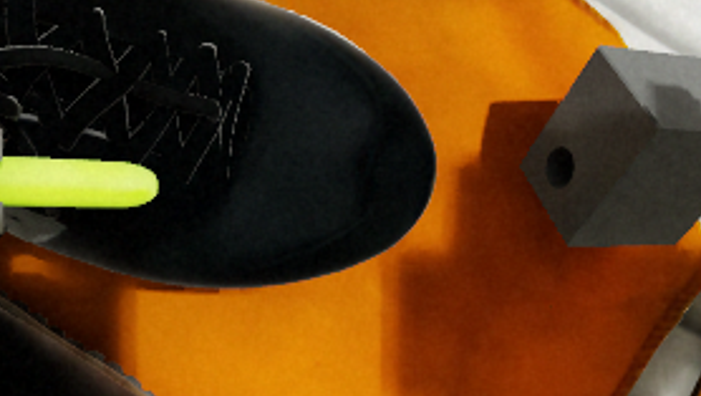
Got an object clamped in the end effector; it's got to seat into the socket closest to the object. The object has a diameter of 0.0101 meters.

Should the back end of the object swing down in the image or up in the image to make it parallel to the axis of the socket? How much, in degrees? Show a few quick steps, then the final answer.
Leading end at (152, 186)
30 mm back along its center line: (19, 180)
If it were straight, that would be at (11, 183)
The difference has a component of 3.5 px up in the image
At about 4.87 px/mm, that's 3.5 / 4.87 = 0.7 mm
Its back end leans asin(0.7 / 30) = 1° that way, so its leading end points down in the image
So: down, 1°
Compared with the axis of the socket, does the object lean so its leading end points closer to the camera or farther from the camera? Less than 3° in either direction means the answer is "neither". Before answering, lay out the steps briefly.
If it were straight, the object would be seen about 77° from end-on
It's seen about 62° from end-on
Its back end leans 77 - 62 = 15° closer to the camera, so its leading end points farther from the camera
So: farther
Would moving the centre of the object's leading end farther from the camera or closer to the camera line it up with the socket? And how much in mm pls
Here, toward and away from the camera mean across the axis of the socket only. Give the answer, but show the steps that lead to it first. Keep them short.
Leading end at (152, 186), socket at (559, 167)
Gap along the axis ≈ 124.3 mm
Pushed straight in, it lands at (574, 194)
Its miss has a component of 17.1 px closer to the camera
Scale that way ≈ 2.33 px/mm
Offset = 17.1 / 2.33 = 7.3 mm
So: farther, 7.3 mm
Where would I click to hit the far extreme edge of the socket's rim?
(545, 167)
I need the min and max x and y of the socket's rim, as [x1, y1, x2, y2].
[545, 146, 574, 188]
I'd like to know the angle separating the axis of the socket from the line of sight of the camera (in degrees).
49°
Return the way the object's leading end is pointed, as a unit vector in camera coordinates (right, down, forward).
[0.77, -0.06, 0.64]
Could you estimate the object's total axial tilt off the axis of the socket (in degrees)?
15°
